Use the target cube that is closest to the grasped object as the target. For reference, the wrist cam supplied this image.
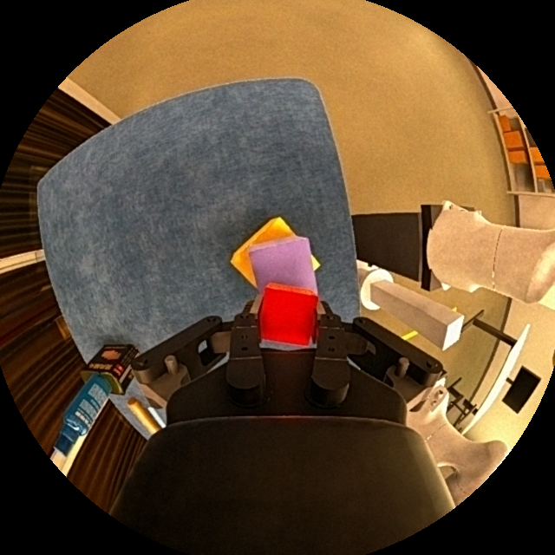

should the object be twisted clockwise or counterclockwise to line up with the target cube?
counterclockwise

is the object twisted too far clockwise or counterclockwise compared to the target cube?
clockwise

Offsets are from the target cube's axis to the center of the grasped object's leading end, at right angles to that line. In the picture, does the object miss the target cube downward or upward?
It misses downward in the picture.

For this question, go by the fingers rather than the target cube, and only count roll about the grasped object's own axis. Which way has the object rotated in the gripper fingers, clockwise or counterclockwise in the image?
Clockwise

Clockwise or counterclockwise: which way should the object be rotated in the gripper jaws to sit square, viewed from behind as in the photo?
Counterclockwise

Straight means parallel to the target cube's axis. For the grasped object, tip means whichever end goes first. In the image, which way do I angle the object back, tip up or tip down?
Tip up

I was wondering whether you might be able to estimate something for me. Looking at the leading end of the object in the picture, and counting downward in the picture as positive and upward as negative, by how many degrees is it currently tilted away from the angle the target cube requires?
+11°

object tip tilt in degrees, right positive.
11

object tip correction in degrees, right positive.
-11
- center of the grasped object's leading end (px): (287, 307)
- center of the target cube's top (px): (285, 274)
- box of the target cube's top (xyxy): [247, 237, 318, 309]
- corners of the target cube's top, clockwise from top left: (247, 252), (308, 237), (318, 294), (262, 309)
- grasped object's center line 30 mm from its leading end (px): (287, 316)
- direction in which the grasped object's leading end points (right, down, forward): [0.05, -0.05, 1.00]

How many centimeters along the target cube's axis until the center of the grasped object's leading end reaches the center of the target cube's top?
Can't tell exactly at this size: about 0.4 to 2.1 cm. A closer look would help.
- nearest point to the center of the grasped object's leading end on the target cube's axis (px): (287, 277)
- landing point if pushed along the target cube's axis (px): (285, 303)
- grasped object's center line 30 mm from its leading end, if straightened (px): (296, 324)
